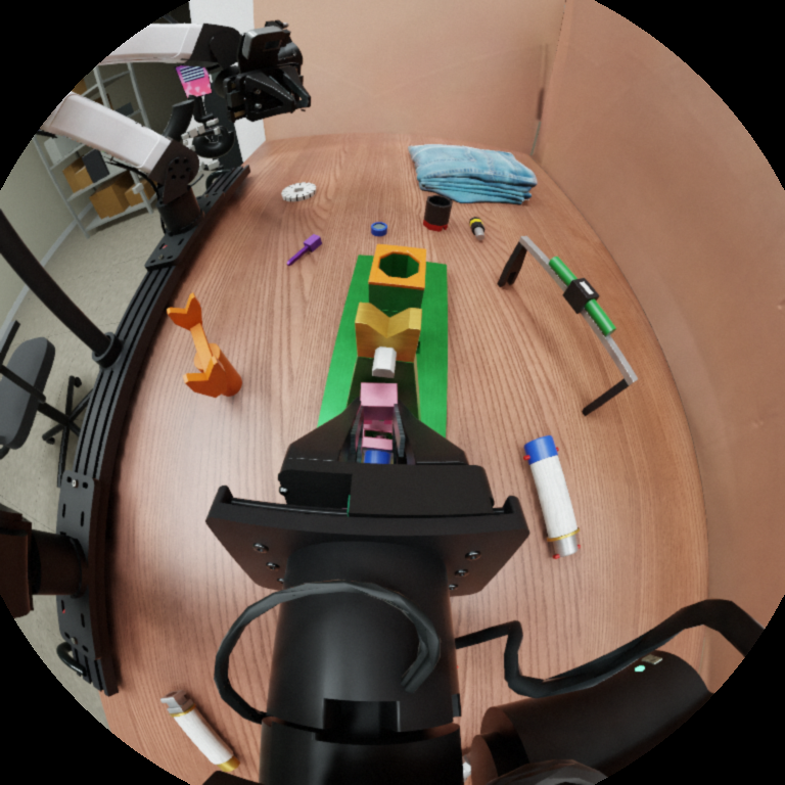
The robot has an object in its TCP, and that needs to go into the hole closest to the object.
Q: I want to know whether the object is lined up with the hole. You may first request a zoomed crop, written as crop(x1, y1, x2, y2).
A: crop(320, 350, 430, 460)
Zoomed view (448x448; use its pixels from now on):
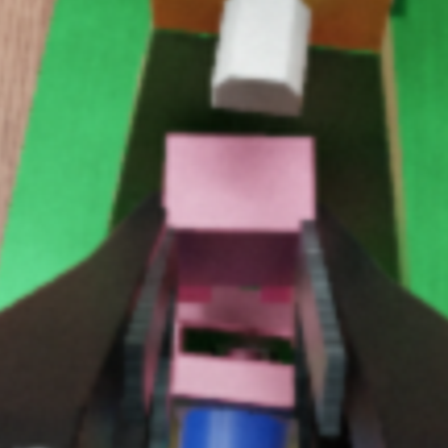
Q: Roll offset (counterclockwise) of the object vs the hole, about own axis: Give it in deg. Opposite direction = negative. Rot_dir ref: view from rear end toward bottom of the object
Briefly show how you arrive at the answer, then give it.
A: Across its bottom, its midline runs from [177, 295] to [293, 296]
Matched to the hole, that would run from [177, 289] to [292, 302]
So it's rolled about 6° counterclockwise
Answer: 6
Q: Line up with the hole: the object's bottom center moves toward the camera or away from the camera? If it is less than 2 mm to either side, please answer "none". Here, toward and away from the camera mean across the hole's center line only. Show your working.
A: Bottom at [235, 296], hole at [242, 344]
Gap along the axis ≈ 5.2 mm
Pushed straight in, it lands at [235, 306]
Its miss has a component of 37.9 px away from the camera
Scale that way ≈ 5.57 px/mm
Offset = 37.9 / 5.57 = 6.8 mm
Answer: Toward
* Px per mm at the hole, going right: 5.9
